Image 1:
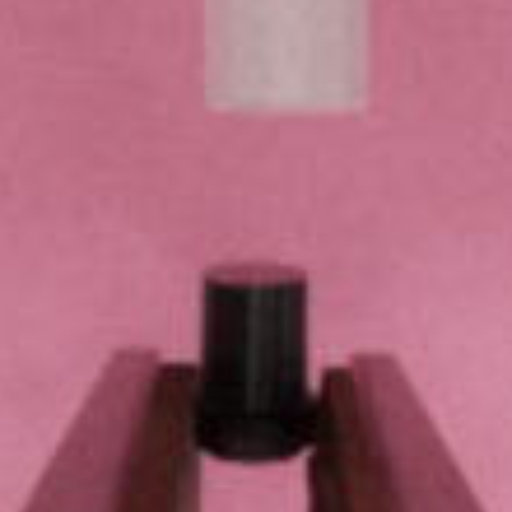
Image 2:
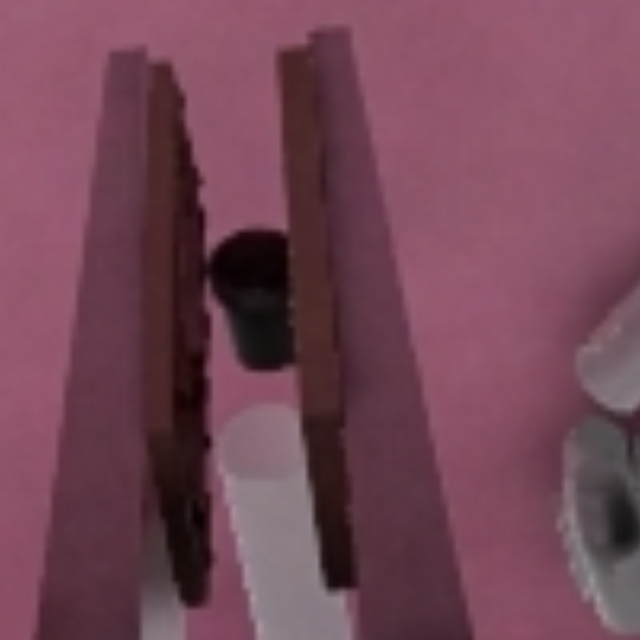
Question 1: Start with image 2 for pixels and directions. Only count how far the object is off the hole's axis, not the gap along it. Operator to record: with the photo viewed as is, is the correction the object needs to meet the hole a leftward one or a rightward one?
Leftward
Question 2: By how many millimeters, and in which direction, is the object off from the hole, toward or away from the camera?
2 mm away from the camera
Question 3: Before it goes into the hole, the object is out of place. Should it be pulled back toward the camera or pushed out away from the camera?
Pulled back
